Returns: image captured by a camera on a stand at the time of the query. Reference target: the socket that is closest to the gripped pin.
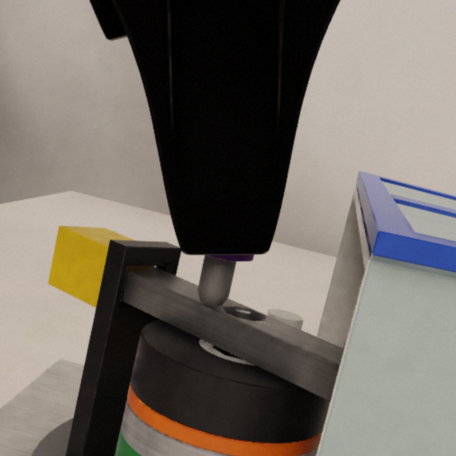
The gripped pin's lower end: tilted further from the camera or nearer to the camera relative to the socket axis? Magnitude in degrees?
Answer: Further, 5°
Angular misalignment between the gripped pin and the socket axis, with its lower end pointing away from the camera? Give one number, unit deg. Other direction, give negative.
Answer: 5
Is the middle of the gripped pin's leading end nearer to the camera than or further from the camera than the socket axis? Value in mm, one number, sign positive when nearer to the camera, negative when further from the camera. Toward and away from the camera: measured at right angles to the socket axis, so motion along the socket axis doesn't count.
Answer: 0.4
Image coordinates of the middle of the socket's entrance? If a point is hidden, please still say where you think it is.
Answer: [244, 313]
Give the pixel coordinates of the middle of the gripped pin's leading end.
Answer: [211, 302]
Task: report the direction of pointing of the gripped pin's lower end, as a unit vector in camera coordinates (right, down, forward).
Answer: [-0.22, 0.94, 0.28]
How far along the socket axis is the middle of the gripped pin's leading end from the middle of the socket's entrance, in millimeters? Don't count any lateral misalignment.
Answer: 0.9 mm
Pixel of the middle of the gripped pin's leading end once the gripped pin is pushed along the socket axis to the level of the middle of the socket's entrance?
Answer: [210, 306]
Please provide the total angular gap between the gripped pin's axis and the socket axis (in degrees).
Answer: 5°
